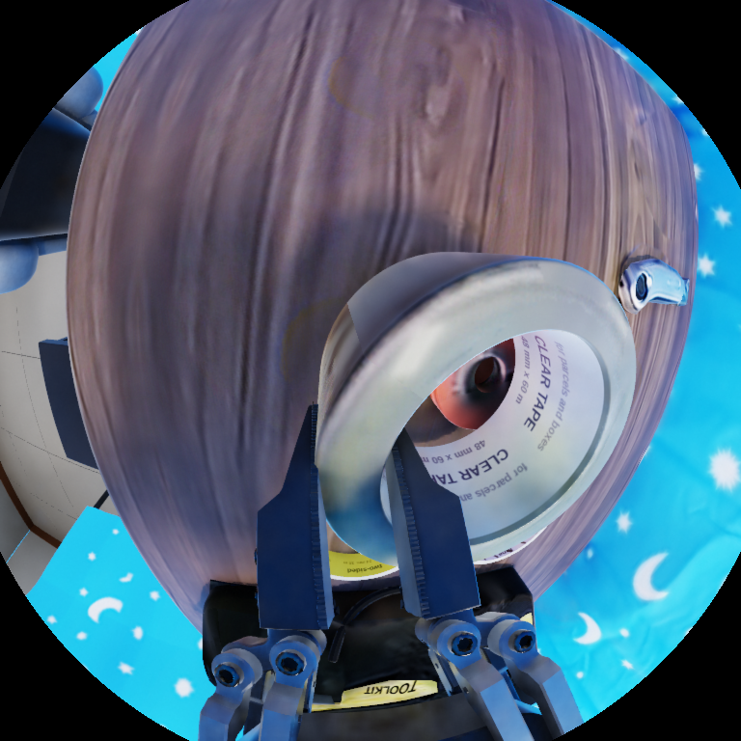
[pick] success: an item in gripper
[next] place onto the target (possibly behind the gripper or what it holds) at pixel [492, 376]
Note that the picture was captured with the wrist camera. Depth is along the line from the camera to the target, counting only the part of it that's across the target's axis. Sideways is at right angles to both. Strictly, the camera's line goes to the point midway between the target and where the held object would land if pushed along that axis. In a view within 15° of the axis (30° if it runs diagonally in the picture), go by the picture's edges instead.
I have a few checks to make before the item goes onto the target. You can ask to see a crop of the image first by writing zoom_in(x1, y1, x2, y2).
zoom_in(290, 230, 650, 590)
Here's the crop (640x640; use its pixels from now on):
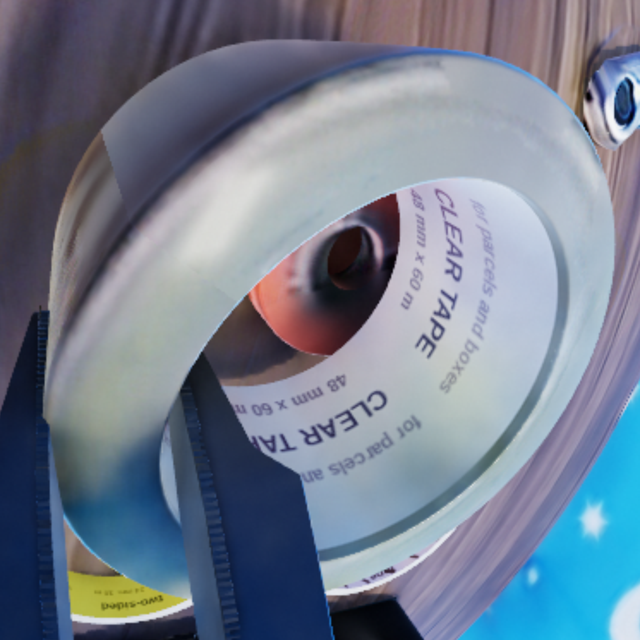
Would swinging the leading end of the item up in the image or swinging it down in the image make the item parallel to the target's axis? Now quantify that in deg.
Down, 3.3°
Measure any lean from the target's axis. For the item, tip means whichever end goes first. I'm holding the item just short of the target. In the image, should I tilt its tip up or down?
Down
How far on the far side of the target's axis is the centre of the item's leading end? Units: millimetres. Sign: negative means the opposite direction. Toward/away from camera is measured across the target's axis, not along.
-29.2
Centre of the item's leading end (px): (273, 263)
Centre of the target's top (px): (358, 260)
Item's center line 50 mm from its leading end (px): (365, 372)
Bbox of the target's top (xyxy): [256, 150, 441, 357]
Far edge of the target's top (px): (415, 310)
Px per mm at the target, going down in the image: 3.2
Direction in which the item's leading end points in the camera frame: [-0.13, -0.39, 0.91]
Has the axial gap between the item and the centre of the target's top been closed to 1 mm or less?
No
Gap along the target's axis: 8.8 mm
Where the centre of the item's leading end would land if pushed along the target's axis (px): (262, 252)
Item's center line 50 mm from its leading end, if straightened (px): (369, 357)
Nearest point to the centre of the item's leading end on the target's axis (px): (373, 270)
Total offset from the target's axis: 33.1 mm
